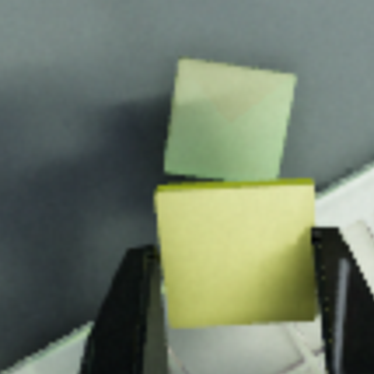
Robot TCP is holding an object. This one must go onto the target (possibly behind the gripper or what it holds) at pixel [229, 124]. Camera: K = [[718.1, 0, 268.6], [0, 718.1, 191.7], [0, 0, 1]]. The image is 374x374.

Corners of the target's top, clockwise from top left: (178, 57), (297, 75), (276, 186), (163, 173)

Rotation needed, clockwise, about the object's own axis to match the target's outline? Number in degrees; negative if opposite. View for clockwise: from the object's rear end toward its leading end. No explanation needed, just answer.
+13

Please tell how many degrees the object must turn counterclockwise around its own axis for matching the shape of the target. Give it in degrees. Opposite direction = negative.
-13

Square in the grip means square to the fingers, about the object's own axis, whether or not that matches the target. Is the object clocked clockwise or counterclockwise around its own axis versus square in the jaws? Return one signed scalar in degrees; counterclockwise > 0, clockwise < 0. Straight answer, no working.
-2

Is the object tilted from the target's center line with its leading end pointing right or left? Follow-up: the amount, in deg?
Can't tell exactly from this view: probably between 1° right and 29° right. A closer look or another angle would help.
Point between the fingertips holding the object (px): (237, 239)

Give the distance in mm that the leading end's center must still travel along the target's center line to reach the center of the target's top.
Hard to tell when looking along the axis: probably 30 to 48 mm. A side view would settle it.

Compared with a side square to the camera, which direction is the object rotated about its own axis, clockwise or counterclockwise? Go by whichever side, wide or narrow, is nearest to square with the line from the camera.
Counterclockwise
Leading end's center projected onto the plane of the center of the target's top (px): (217, 177)
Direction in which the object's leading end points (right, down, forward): [-0.02, -0.38, 0.92]

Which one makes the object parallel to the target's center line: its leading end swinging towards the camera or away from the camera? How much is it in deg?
Can't tell exactly from this view: somewhere between 4° towards and 24° away. I'd look again from closer, or from another side.

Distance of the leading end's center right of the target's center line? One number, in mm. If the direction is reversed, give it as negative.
-6.8

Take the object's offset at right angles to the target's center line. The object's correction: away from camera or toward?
Toward the camera.
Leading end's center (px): (239, 251)
